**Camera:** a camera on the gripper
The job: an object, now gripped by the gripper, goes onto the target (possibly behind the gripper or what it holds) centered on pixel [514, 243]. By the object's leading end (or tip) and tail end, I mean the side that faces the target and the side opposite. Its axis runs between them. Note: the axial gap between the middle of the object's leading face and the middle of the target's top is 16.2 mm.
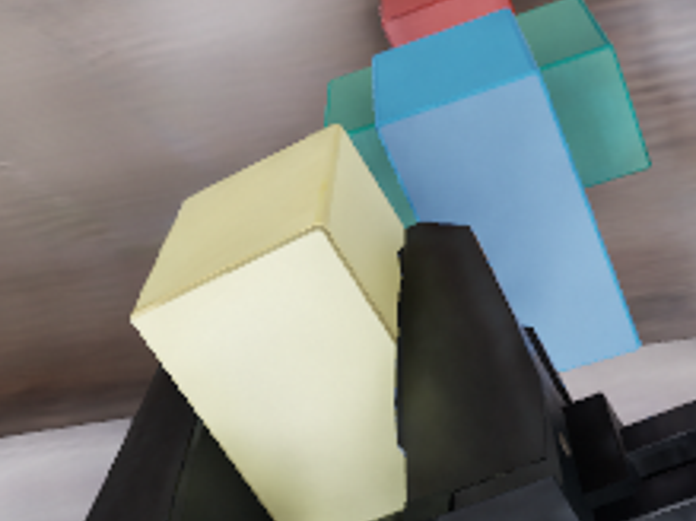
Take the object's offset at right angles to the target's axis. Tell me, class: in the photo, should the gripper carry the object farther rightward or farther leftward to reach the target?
It should carry it farther rightward.
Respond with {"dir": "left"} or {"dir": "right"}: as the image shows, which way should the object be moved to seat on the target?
{"dir": "right"}
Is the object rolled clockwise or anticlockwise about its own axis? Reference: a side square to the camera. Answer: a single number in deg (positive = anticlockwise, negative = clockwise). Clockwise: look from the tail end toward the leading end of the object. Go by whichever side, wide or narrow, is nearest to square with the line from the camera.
33
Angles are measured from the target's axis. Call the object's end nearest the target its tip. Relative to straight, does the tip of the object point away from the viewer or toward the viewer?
away
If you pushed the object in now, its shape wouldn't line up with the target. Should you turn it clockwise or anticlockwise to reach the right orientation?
Turn it clockwise.
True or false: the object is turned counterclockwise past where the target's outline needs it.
True
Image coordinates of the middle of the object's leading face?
(358, 315)
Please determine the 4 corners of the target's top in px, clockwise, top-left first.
(370, 124), (540, 66), (646, 351), (492, 394)
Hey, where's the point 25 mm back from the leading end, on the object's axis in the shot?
(350, 437)
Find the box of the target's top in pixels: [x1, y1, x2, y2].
[370, 66, 646, 394]
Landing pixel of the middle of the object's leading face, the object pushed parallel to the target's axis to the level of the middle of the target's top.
(359, 250)
